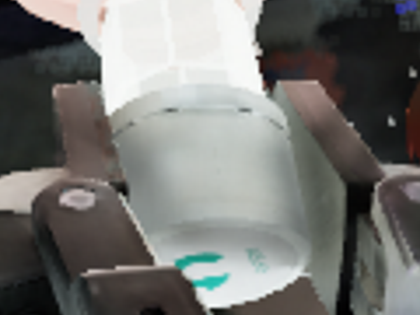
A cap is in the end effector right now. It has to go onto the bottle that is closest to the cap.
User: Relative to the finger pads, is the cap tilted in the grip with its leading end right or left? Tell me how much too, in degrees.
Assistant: 0°
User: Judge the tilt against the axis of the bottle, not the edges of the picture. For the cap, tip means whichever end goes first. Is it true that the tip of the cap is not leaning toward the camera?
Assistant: No
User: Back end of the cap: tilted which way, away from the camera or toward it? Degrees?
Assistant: Away from the camera, 4°
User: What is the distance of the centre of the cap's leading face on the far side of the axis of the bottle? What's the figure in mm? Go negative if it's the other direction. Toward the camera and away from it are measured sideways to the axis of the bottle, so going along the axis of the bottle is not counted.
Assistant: 2.1
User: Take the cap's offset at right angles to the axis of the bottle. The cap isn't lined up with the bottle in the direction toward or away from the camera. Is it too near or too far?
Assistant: Too far
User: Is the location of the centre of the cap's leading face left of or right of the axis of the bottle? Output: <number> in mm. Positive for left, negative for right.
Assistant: -0.4
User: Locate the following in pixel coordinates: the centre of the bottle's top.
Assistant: (183, 111)
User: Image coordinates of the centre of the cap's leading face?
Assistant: (190, 136)
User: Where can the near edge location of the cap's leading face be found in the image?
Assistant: (181, 81)
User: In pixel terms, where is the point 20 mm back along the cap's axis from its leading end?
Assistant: (208, 249)
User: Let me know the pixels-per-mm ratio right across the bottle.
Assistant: 6.1
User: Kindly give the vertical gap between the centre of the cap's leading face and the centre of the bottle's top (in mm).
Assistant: 3.6 mm
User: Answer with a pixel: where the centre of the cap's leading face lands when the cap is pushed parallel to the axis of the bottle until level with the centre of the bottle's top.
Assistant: (187, 118)
